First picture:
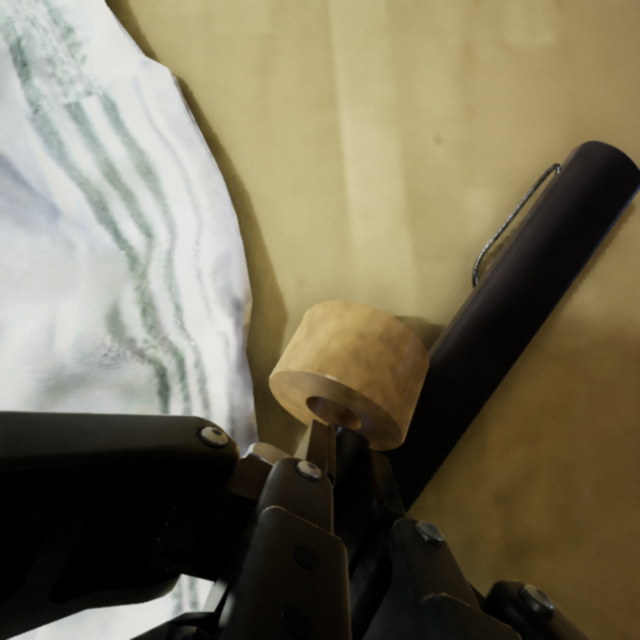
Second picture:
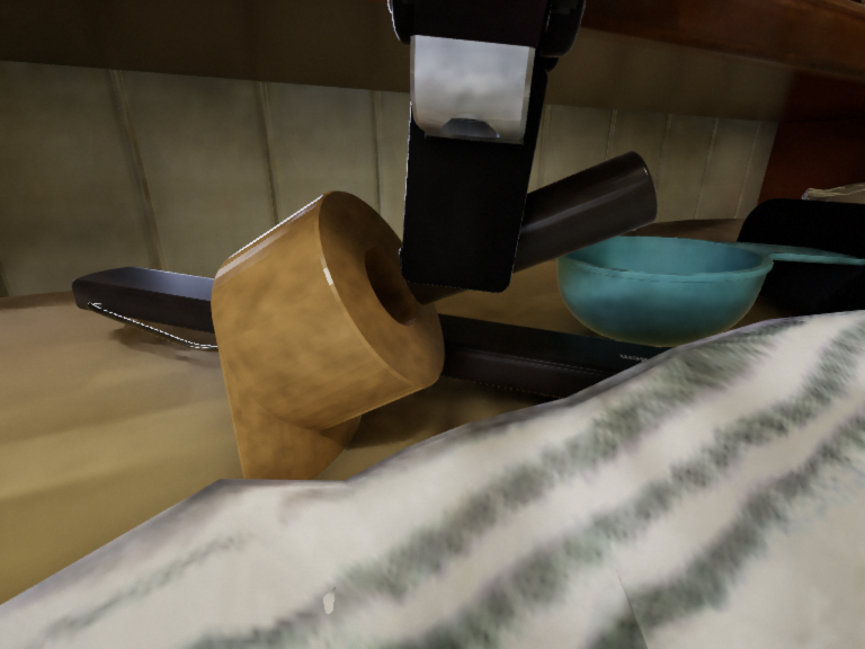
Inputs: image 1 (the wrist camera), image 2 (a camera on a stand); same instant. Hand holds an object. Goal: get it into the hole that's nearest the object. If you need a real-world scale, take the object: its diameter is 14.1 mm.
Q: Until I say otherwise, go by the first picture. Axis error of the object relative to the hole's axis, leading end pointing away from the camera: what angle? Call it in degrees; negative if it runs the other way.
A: -7

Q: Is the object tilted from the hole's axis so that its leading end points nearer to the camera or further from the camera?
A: Nearer

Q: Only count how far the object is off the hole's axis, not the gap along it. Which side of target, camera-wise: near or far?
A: Far.

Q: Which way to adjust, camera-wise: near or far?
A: Near.
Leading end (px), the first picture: [350, 431]
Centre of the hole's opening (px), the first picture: [332, 413]
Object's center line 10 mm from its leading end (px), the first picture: [337, 463]
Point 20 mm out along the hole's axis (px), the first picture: [304, 476]
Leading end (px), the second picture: [410, 277]
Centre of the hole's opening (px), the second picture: [391, 286]
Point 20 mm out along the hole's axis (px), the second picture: [477, 240]
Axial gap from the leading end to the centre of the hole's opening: 1.9 mm
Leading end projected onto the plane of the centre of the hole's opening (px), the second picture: [403, 281]
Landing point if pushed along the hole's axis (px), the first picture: [352, 426]

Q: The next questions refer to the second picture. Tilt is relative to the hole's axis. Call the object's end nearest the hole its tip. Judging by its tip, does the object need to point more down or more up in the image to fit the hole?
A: down

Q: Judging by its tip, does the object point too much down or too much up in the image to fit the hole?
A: up

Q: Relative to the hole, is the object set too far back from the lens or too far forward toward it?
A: Too far back from the lens, 7.5 mm.

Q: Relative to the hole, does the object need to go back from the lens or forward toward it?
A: Forward toward the lens, 7.5 mm.
